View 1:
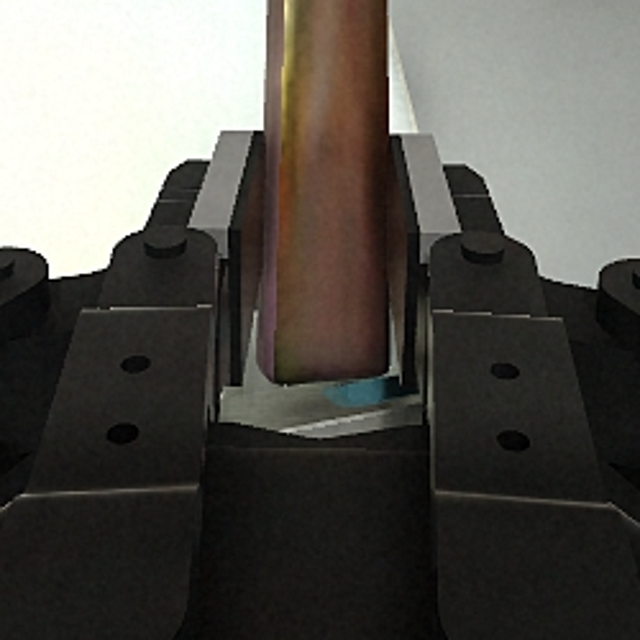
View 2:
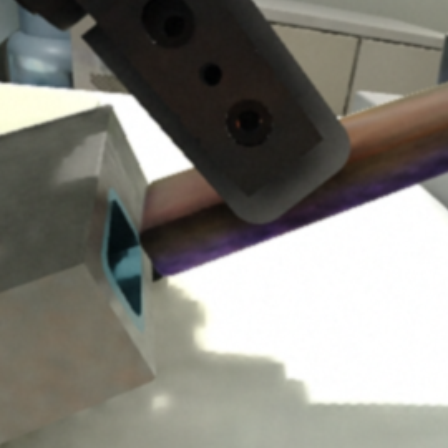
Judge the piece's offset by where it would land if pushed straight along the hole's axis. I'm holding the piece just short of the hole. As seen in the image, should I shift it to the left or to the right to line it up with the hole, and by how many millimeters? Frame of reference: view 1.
To the right, 13 mm
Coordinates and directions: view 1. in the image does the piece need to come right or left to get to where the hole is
right
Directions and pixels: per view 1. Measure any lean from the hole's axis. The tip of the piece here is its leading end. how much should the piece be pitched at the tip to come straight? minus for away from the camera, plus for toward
+2°
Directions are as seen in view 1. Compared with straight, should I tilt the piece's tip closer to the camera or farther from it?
Closer to the camera.
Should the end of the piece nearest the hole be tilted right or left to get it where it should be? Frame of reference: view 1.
right
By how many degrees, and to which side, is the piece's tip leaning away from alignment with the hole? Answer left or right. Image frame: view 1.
6 degrees, left
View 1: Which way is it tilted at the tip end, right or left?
left
